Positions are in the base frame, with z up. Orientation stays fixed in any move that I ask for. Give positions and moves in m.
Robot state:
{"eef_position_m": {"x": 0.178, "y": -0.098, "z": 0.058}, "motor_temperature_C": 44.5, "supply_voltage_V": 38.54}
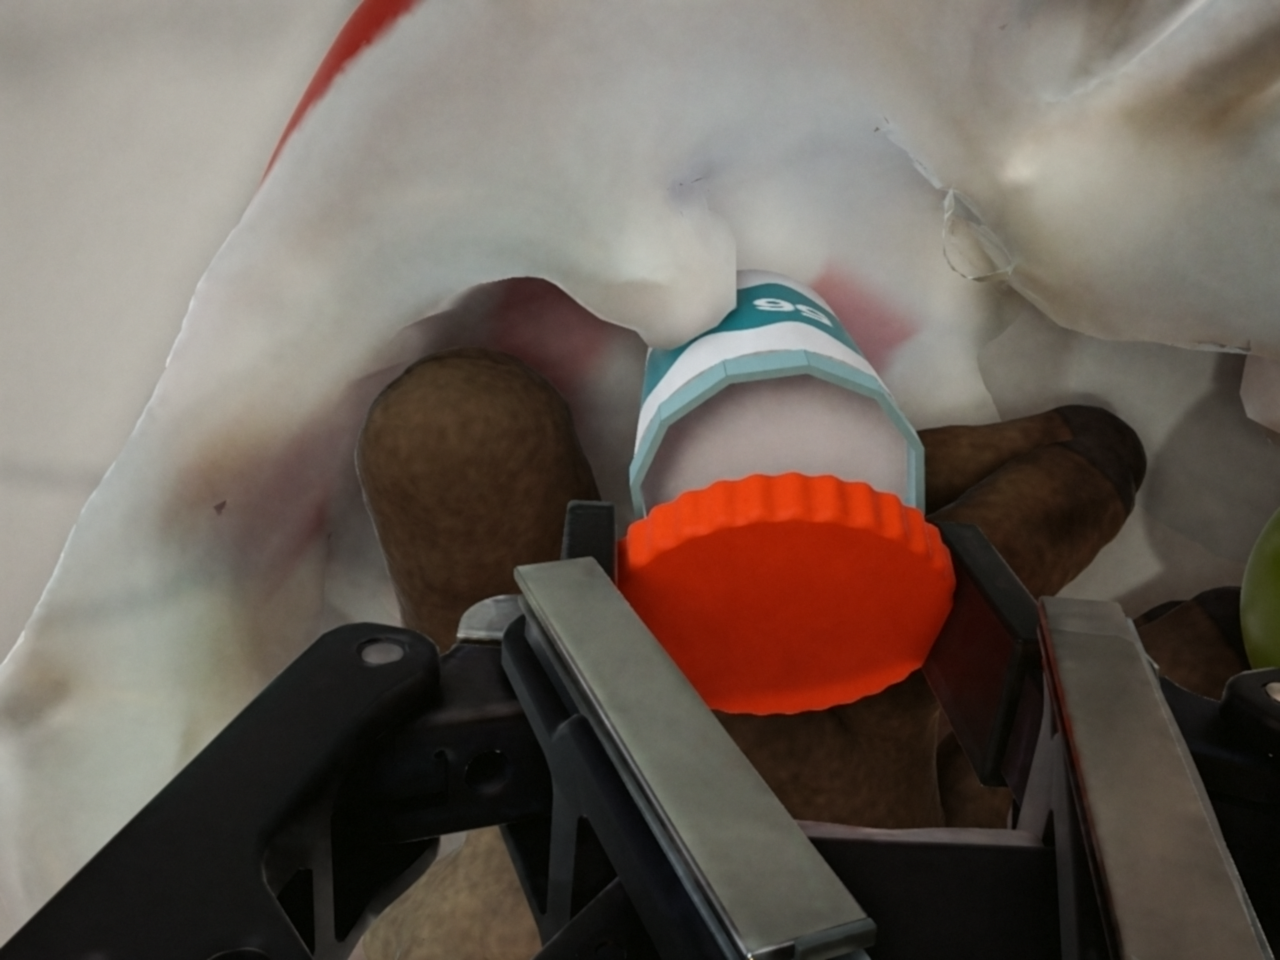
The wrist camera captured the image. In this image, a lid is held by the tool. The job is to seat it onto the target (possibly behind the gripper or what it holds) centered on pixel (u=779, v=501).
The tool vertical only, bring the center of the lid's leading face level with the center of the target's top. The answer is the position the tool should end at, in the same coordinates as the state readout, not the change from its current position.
{"x": 0.178, "y": -0.098, "z": 0.048}
